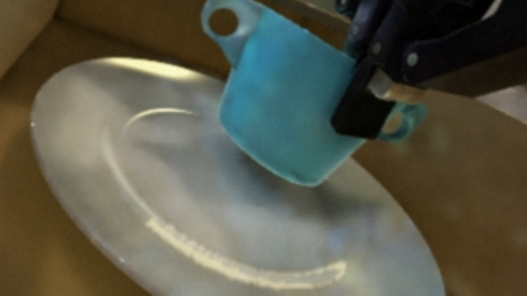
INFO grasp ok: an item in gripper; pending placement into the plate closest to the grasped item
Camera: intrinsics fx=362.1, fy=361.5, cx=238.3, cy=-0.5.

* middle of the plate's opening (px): [248, 152]
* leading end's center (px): [266, 145]
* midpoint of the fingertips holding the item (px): [347, 126]
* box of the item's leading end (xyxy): [216, 109, 318, 188]
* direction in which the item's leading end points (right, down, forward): [-0.52, 0.85, 0.00]
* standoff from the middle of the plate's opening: 5.8 mm
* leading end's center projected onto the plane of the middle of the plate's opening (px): [262, 154]
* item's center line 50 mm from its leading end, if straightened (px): [303, 65]
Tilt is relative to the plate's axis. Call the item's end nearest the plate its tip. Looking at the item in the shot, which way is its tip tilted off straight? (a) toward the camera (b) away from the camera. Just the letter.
a
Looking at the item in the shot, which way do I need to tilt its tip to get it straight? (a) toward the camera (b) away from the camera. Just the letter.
b
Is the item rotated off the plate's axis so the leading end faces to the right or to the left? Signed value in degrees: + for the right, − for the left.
-7
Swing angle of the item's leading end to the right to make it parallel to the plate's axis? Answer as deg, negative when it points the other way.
7
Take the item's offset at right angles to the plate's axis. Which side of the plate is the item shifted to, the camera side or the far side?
The far side, 6.6 mm.
